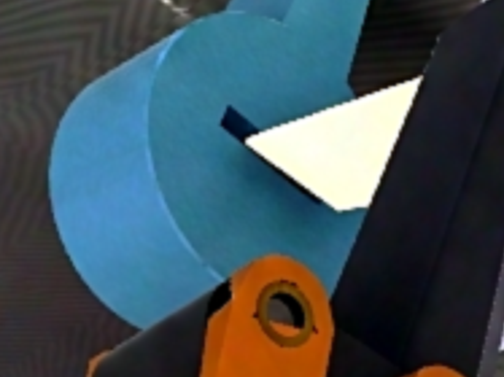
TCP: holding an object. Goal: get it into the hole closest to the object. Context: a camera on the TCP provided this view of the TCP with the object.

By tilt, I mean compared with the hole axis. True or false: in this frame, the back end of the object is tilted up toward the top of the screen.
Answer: False
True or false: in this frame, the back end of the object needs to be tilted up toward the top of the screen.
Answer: True
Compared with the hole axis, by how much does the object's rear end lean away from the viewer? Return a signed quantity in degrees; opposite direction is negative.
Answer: -18
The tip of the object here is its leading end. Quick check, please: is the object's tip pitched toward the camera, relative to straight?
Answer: No
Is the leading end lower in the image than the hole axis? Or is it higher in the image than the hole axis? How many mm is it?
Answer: 5.1 mm lower
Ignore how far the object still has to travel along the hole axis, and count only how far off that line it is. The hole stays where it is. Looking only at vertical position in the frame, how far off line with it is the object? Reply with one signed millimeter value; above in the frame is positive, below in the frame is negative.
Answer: -5.1 mm
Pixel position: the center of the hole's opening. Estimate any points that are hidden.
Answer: (274, 156)
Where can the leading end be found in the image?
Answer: (293, 174)
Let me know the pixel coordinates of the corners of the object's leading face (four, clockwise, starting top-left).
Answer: (248, 137), (341, 205), (337, 211), (244, 143)
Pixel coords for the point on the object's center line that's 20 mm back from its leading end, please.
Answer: (340, 162)
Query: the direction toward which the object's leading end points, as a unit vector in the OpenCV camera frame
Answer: [-0.48, 0.10, 0.87]
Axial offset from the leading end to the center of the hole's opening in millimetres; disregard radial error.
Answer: 3.6 mm
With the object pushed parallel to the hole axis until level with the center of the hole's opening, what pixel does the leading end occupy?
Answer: (282, 179)
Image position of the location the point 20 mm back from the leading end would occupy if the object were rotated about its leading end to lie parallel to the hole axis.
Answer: (361, 146)
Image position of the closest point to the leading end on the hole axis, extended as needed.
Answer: (285, 151)
